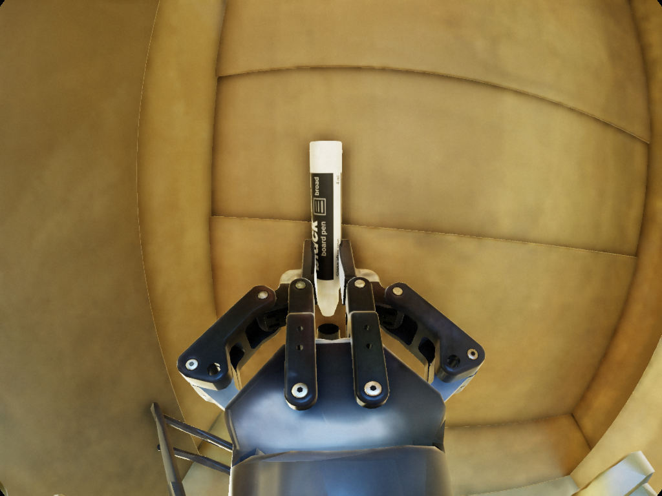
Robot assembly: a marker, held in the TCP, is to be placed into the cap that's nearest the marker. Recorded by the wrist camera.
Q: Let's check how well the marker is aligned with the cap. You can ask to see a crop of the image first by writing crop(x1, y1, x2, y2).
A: crop(270, 230, 390, 350)
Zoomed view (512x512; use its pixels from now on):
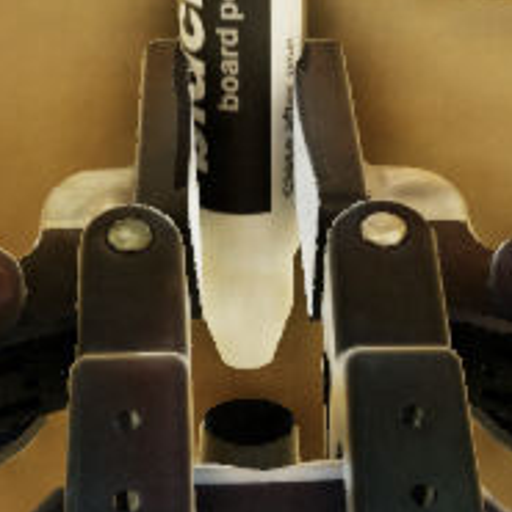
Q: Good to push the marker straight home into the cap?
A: No. Tilt the marker's tail end 3° away from the camera, pivoting on its leading end. Shift the marker 0.20 cm toward the camera. Then guide it straight in.
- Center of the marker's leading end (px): [247, 355]
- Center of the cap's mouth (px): [248, 422]
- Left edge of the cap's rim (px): [202, 422]
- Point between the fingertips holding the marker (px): [242, 90]
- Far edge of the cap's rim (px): [248, 400]
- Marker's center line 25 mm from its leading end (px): [244, 212]
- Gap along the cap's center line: 1.14 cm
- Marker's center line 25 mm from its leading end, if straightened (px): [247, 209]
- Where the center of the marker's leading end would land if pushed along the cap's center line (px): [246, 416]
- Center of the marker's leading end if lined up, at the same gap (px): [249, 361]
